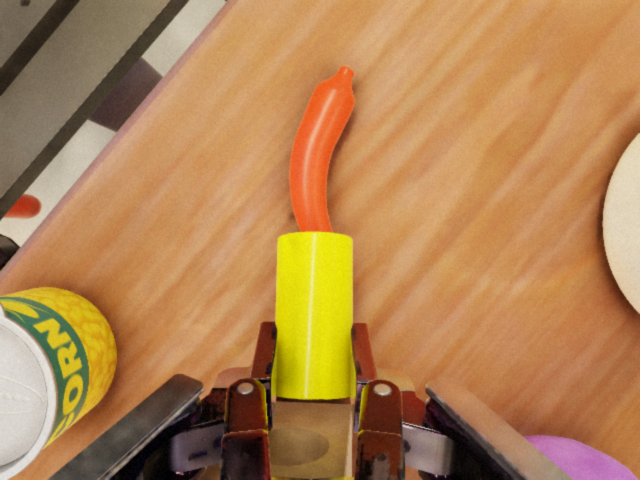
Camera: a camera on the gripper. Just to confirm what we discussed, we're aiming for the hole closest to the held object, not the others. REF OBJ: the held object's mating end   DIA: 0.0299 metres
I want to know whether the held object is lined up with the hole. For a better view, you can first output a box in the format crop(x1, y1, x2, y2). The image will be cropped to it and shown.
crop(170, 140, 510, 480)
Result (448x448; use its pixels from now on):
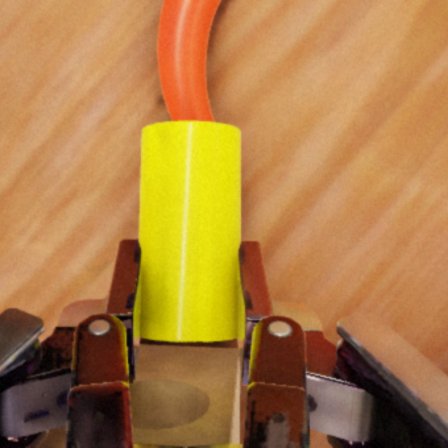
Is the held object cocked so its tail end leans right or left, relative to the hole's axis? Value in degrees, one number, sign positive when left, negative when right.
-0.9
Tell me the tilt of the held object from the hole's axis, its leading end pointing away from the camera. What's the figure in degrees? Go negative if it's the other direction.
-12.7
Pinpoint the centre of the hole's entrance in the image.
[156, 402]
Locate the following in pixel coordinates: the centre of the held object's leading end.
[188, 335]
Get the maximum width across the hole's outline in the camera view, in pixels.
108 px
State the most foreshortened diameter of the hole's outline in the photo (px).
50 px
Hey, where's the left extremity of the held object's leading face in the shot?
[136, 334]
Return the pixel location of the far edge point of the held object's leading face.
[187, 329]
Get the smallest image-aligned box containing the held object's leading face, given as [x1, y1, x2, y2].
[136, 329, 240, 342]
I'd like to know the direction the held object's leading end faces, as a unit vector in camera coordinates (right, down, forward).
[-0.01, 0.98, -0.19]
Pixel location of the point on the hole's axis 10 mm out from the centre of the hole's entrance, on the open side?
[156, 367]
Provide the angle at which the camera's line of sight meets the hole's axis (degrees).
65.1 degrees
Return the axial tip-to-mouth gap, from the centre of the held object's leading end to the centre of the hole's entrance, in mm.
19.5 mm
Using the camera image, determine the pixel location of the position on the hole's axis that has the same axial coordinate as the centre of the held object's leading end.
[156, 334]
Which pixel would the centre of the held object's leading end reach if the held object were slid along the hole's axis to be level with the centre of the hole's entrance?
[188, 402]
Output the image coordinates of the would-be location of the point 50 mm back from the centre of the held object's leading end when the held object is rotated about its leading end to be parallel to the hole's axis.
[189, 159]
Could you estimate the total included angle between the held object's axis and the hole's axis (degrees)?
12.8 degrees
